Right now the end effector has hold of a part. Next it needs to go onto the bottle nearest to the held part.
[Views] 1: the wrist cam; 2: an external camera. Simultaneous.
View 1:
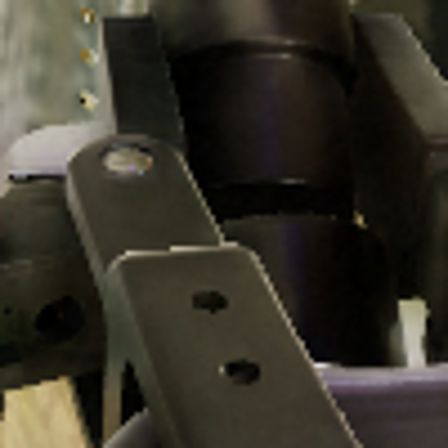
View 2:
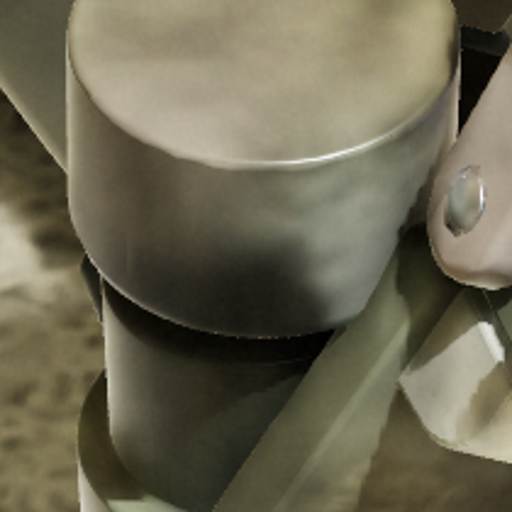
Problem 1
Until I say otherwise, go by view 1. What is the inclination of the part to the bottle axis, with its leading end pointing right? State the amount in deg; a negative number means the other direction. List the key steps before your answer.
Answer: Leading end at [268, 267]
10 mm back along its center line: [276, 343]
If it were straight, that would be at [272, 344]
The difference has a component of 3.9 px right
At about 8.41 px/mm, that's 3.9 / 8.41 = 0.5 mm
Its back end leans asin(0.5 / 10) = 3° that way, so its leading end points left
Answer: -3
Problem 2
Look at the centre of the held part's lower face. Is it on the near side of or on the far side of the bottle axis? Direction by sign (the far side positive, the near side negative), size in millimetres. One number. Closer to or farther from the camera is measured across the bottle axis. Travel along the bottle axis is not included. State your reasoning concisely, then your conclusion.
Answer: View 1: leading end at [268, 267], bottle at [260, 227]
View 2: leading end at [260, 212], bottle at [255, 261]
Let g be the gap along the axis, d the offset away from view 1's camera, and s the offset to the right in view 1
s ≈ 0.7 mm
In view 1 it looks 5.0 mm out along the axis: 0.9 g + 0.43 d = 5.0
In view 2 it looks 0.5 mm across the axis (right is positive): -0.9 d + 0.44 s = 0.5
Solving: g = 5.7 mm, d = -0.2 mm
Answer: -0.2
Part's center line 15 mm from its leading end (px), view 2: [263, 70]
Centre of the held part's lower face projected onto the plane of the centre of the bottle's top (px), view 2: [262, 265]
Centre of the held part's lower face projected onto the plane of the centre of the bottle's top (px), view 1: [265, 226]
